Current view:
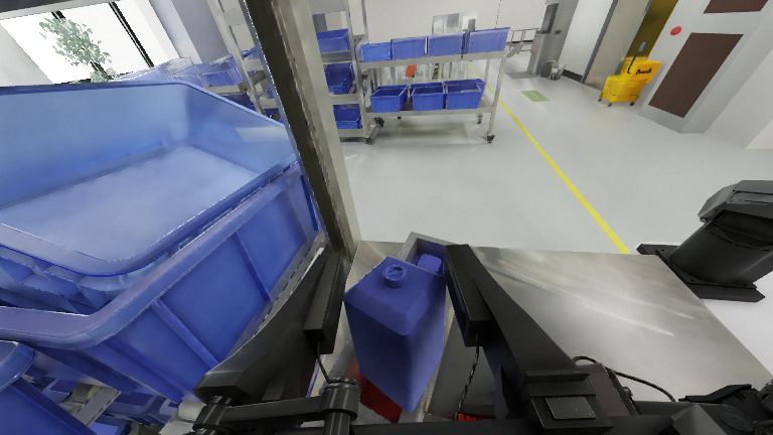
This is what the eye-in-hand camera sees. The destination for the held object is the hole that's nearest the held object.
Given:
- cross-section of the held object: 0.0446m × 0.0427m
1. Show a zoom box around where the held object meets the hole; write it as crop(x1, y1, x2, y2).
crop(240, 185, 490, 435)
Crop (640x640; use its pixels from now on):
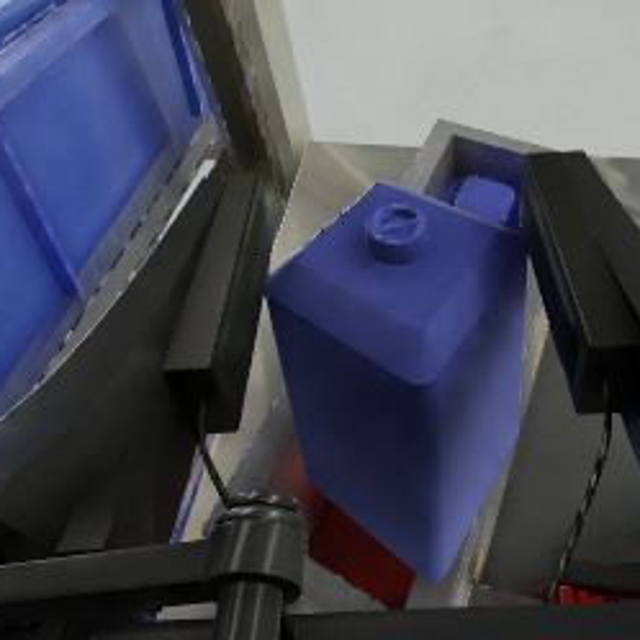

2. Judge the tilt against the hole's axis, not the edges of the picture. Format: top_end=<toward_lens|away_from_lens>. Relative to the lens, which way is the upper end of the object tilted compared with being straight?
top_end=away_from_lens

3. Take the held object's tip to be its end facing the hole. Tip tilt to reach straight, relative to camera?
13° away from the camera.

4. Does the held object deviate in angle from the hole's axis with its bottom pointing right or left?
left

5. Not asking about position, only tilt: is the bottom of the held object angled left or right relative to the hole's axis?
left

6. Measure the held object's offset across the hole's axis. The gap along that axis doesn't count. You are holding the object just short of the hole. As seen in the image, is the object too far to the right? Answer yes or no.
Yes

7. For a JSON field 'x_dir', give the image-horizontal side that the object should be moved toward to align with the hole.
left

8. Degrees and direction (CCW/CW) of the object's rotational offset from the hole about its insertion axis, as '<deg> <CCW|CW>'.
10 CW

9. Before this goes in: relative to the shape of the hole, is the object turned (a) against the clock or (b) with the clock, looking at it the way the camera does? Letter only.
b
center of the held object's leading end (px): x=413, y=450
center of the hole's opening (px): x=363, y=466
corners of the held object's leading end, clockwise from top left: x=397, y=352, x=523, y=427, x=437, y=591, x=298, y=474
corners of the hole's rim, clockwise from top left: x=334, y=355, x=468, y=419, x=401, y=617, x=248, y=517
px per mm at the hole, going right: 3.6
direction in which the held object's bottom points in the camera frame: [0.08, 0.89, 0.45]
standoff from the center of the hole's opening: 9.6 mm
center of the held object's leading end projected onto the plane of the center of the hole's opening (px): x=415, y=463
